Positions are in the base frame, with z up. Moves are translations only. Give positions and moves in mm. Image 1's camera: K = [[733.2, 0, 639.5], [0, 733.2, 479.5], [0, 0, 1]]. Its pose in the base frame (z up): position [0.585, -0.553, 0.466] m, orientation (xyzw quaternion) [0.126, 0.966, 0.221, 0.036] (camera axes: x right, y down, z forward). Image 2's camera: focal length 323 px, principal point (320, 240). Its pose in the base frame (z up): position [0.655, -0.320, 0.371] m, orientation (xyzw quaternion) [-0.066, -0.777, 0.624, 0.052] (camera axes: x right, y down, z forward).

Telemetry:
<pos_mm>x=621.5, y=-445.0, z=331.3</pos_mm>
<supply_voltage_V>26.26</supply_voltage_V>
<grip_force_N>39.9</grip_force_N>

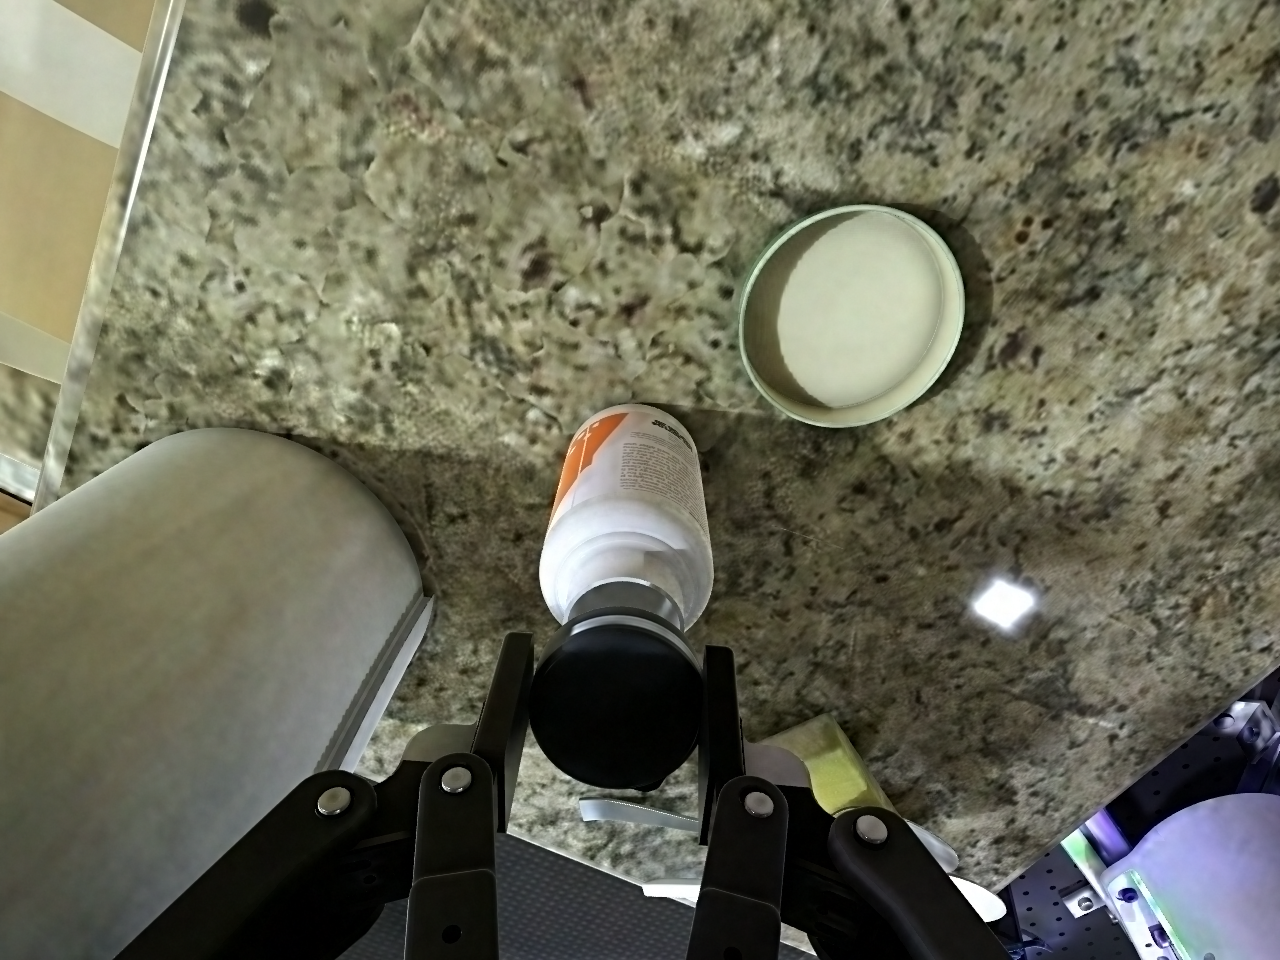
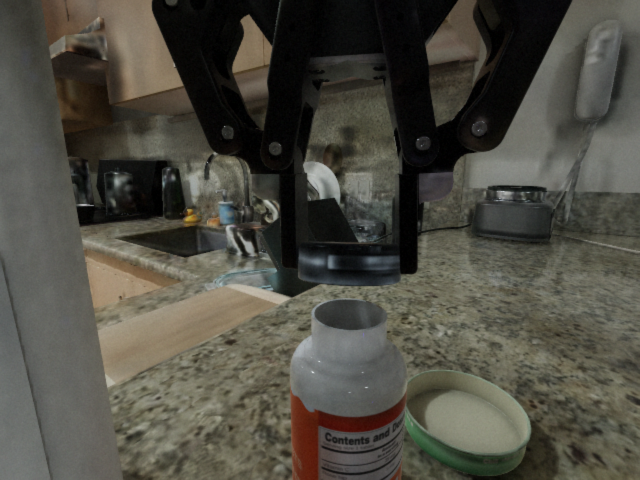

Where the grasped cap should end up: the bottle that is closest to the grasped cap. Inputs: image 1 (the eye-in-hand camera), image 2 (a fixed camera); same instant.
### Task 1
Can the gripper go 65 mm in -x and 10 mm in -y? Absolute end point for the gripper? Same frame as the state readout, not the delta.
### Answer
x=556.5, y=-455.0, z=331.3
